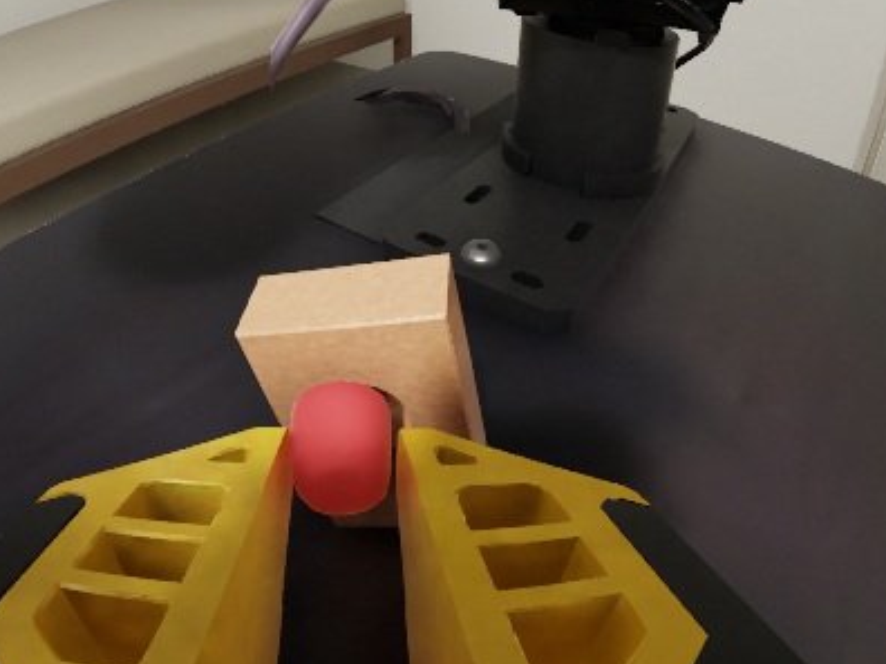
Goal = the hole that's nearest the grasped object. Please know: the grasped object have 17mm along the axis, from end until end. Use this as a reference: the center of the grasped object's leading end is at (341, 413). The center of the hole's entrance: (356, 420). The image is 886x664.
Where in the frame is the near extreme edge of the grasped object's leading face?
(347, 378)

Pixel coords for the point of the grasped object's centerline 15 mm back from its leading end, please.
(340, 486)

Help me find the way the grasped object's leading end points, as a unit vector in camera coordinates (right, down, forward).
[0.00, -0.50, 0.87]

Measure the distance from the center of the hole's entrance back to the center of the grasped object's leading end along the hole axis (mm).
2 mm

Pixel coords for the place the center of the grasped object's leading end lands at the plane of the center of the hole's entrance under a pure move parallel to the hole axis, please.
(343, 403)

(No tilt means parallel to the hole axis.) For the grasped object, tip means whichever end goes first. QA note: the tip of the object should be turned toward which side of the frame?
Right

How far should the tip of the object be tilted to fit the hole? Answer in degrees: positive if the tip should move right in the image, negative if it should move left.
+9°

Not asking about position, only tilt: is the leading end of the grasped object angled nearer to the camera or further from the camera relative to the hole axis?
Further

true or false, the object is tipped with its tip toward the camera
false

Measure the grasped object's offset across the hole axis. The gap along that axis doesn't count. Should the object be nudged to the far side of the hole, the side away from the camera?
Yes

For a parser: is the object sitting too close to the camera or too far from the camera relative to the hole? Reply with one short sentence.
It is too close to the camera.
